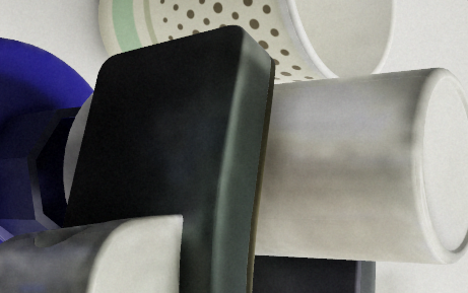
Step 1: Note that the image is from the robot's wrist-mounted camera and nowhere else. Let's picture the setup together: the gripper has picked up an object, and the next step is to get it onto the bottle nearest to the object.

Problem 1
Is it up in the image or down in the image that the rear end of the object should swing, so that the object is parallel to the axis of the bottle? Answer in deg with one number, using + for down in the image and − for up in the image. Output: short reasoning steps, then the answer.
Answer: Leading end at (136, 172)
30 mm back along its center line: (314, 167)
If it were straight, that would be at (306, 164)
The difference has a component of 4.3 px down in the image
At about 8.21 px/mm, that's 4.3 / 8.21 = 0.5 mm
Its rear end leans asin(0.5 / 30) = 1° that way, so its leading end points up in the image
Answer: -1
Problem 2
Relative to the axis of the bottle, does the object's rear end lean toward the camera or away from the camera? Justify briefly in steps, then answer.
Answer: If it were straight, the object would be seen about 43° from end-on
It's seen about 46° from end-on
Its rear end leans 46 - 43 = 3° away from the camera, so its leading end points toward the camera
Answer: Away
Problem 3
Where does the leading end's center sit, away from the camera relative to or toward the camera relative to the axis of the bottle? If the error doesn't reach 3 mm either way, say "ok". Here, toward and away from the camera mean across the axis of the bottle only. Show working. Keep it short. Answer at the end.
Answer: Leading end at (136, 172), bottle at (90, 176)
Gap along the axis ≈ 8.3 mm
Pushed straight on, it lands at (101, 174)
Its miss has a component of 10.4 px away from the camera
Scale that way ≈ 5.06 px/mm
Offset = 10.4 / 5.06 = 2.1 mm
Answer: ok
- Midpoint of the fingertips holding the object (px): (255, 114)
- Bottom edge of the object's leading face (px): (139, 270)
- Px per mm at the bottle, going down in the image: 6.5
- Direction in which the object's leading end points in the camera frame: [-0.81, 0.06, 0.59]
